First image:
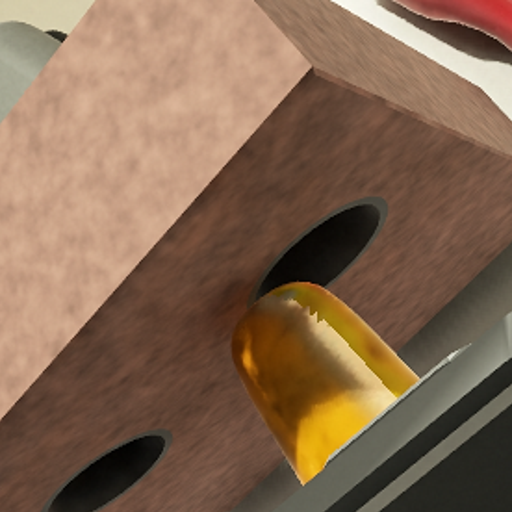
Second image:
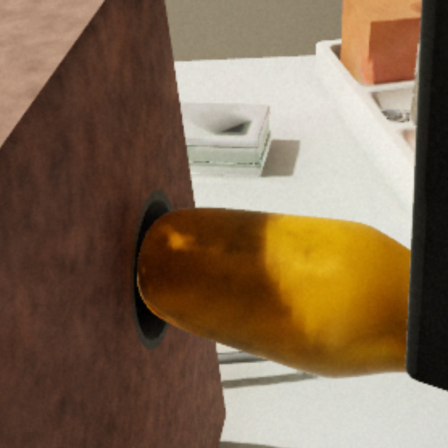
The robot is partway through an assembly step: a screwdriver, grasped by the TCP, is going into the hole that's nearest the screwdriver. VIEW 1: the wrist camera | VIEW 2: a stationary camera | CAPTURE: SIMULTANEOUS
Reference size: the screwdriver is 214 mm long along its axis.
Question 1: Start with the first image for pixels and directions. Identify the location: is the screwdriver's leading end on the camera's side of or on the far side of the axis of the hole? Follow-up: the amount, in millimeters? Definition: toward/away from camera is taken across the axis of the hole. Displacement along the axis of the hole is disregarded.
6.9 mm to the camera's side
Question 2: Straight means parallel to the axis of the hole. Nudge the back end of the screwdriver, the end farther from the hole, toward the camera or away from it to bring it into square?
Toward the camera
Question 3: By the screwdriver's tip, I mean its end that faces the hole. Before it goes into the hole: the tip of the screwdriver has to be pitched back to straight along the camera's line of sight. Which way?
Away from the lens
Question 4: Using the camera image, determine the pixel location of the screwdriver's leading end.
[260, 302]
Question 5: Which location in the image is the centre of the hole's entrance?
[318, 260]
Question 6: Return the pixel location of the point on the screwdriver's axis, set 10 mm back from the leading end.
[300, 351]
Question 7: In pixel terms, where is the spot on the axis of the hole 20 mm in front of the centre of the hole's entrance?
[394, 353]
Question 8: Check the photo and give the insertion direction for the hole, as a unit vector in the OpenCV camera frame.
[-0.59, -0.75, 0.29]
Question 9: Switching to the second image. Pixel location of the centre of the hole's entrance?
[156, 271]
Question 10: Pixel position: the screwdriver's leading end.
[143, 257]
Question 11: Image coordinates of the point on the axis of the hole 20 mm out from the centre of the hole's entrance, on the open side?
[264, 278]
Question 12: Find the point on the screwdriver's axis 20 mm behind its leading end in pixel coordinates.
[261, 283]
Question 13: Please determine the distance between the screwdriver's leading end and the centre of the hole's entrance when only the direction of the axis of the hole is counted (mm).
1.7
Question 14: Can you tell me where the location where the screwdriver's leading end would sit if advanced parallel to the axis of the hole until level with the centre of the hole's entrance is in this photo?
[133, 256]
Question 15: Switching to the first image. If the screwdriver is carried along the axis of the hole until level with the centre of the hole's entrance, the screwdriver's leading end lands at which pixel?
[254, 294]
